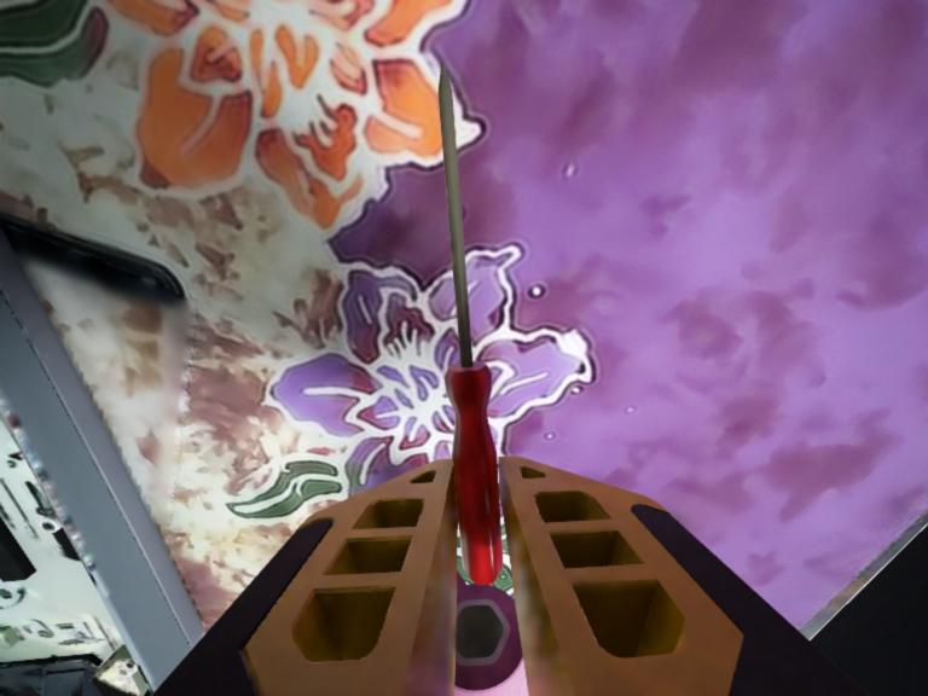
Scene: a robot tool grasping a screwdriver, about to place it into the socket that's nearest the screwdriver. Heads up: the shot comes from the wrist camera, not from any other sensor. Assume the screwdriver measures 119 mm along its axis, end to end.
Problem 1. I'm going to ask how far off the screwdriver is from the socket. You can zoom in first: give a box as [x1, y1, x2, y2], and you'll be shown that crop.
[390, 396, 690, 696]
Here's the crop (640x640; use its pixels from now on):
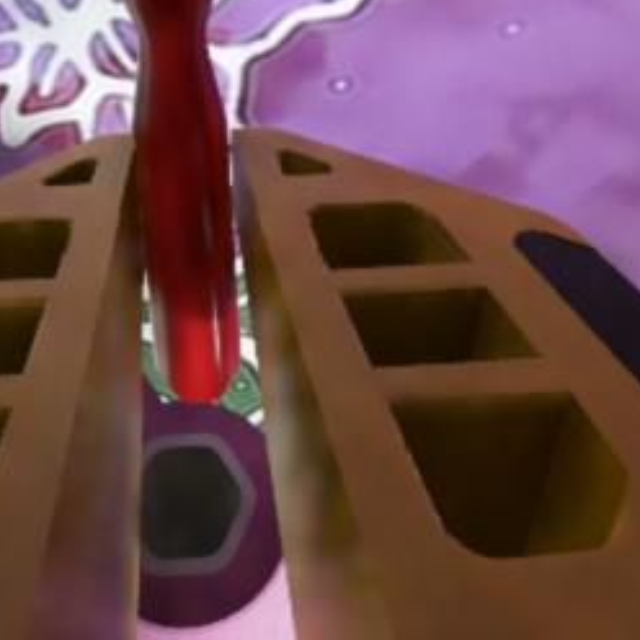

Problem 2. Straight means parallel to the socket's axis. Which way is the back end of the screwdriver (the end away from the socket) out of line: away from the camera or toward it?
Away from the camera

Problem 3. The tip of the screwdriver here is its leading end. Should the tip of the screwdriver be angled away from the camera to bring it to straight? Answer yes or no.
yes

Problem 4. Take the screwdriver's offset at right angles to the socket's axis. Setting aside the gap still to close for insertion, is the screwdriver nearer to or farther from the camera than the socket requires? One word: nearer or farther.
farther

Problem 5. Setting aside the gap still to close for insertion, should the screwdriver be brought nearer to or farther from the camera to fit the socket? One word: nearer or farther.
nearer

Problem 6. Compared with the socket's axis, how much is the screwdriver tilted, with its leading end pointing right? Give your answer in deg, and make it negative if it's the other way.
-1
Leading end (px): (199, 380)
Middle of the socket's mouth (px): (184, 498)
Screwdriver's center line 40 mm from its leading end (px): (176, 87)
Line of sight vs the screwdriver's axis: 45°
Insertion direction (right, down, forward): [0.09, 0.95, 0.31]
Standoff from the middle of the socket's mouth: 18.3 mm
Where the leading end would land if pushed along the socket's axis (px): (210, 484)
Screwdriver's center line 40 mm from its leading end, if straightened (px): (171, 105)
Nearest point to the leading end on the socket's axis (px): (172, 394)
